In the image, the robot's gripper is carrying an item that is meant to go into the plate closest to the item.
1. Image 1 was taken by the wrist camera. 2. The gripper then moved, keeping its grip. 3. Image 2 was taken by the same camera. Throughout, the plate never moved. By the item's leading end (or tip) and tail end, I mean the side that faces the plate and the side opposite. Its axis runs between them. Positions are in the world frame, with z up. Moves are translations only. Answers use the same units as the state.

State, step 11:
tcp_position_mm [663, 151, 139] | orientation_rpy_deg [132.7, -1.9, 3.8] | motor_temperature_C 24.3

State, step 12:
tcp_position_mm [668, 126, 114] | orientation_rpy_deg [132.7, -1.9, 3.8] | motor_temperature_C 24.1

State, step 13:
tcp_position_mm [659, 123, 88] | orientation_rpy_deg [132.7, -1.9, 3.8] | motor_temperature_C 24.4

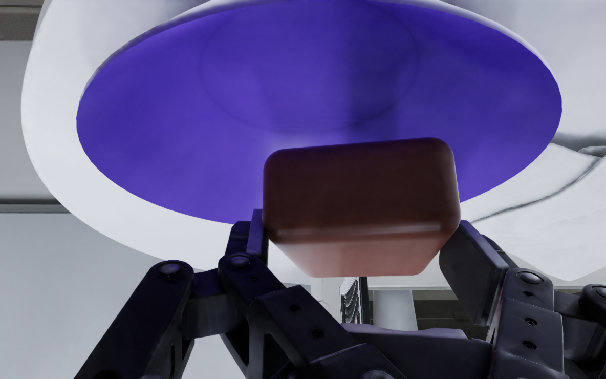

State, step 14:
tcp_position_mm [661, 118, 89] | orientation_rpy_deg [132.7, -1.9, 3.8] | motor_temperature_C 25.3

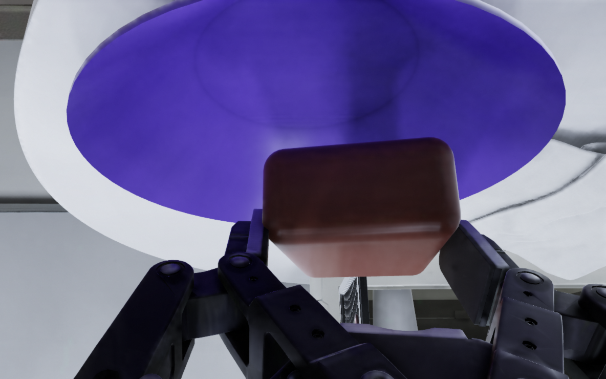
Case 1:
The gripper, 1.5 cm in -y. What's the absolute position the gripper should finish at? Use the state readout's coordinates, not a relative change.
[661, 103, 89]
